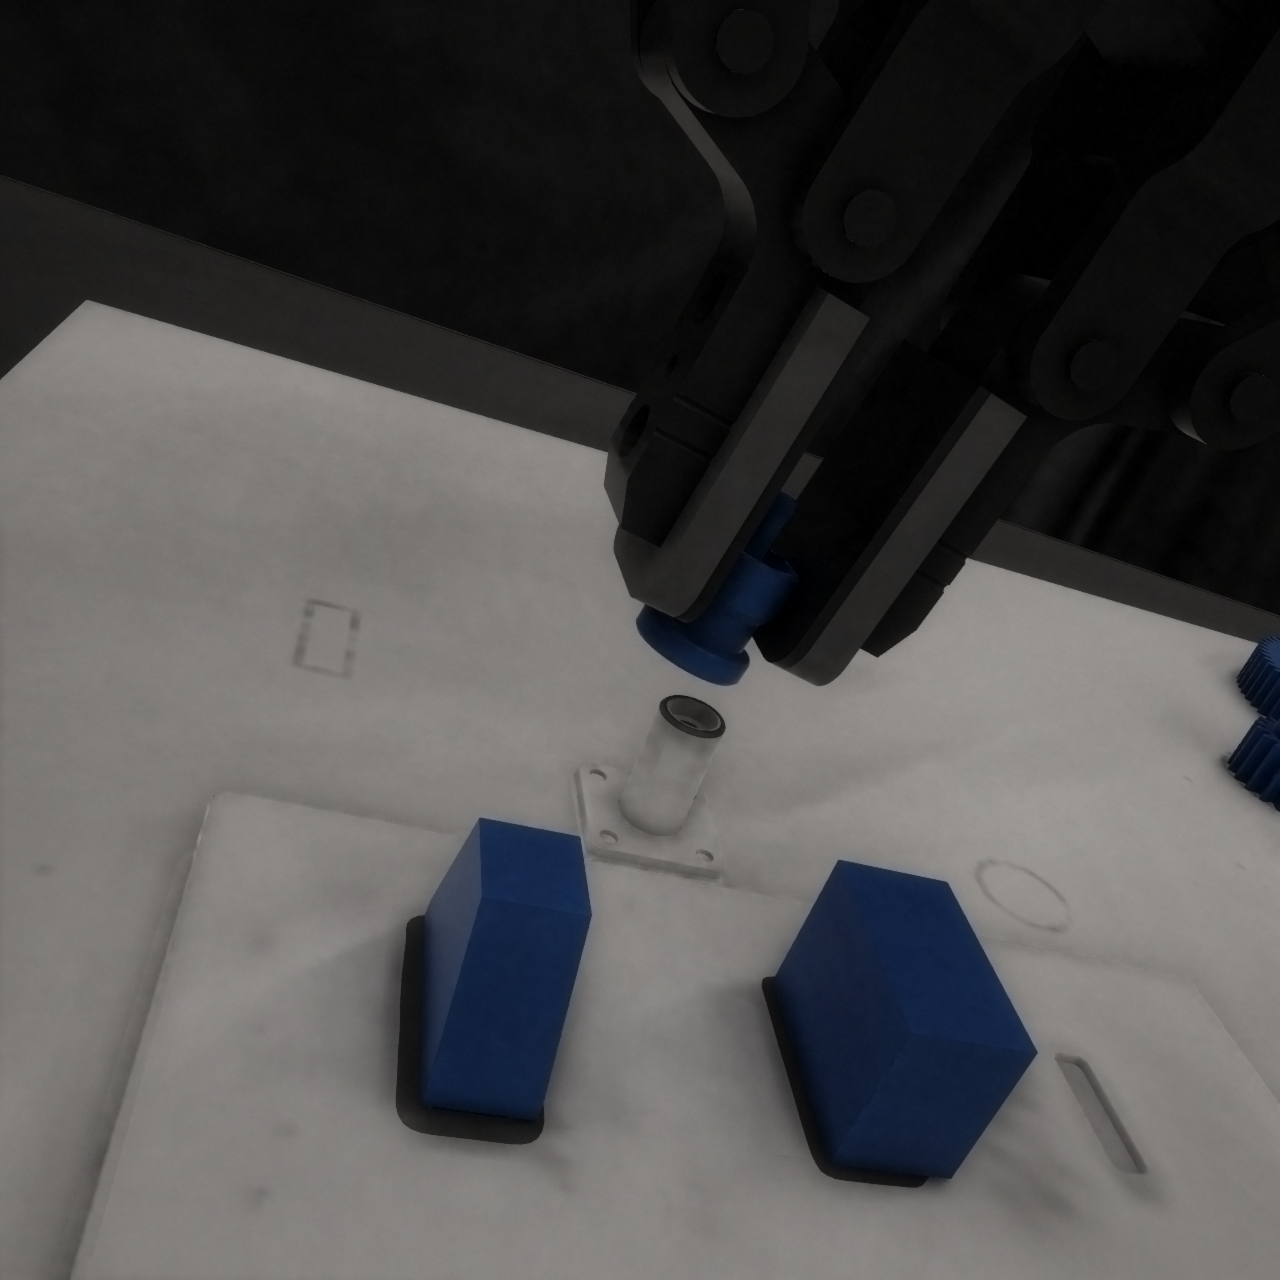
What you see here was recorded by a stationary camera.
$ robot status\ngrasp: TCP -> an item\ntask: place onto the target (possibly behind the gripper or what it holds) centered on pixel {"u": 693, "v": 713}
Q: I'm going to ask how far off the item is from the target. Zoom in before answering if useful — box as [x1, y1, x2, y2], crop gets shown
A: [510, 430, 840, 760]
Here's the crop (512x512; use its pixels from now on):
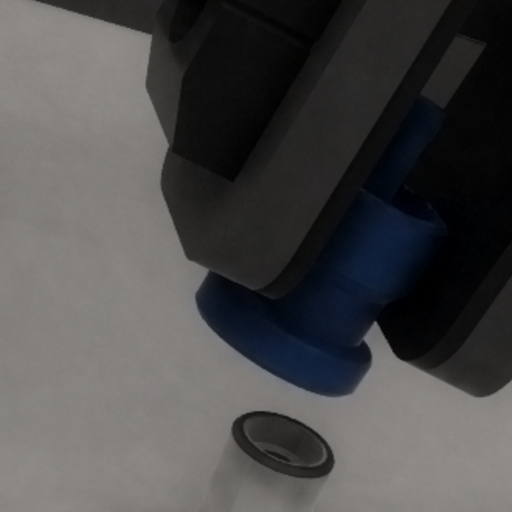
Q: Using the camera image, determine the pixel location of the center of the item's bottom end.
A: (272, 346)
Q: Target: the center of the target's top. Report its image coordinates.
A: (285, 439)
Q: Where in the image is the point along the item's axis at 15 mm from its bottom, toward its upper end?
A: (376, 182)
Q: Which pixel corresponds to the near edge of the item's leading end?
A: (262, 371)
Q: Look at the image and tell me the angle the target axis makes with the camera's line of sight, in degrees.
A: 63
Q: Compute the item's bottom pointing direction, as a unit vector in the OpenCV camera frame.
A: [-0.51, 0.82, 0.28]
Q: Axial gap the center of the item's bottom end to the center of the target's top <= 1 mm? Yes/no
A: no
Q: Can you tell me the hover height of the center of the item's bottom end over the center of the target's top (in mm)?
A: 6
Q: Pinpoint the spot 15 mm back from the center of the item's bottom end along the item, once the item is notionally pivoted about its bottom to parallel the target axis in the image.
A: (344, 175)
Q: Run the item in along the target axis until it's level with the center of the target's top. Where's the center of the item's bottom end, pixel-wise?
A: (245, 409)
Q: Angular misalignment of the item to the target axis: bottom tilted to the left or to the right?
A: left
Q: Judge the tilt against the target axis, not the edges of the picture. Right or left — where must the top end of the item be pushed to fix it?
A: It must be pushed to the left.
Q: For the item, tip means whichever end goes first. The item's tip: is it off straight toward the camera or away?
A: Toward, by 9°.
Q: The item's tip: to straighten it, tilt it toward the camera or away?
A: Away, by 9°.
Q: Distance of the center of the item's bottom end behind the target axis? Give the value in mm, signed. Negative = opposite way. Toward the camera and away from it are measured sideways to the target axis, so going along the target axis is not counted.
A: +2
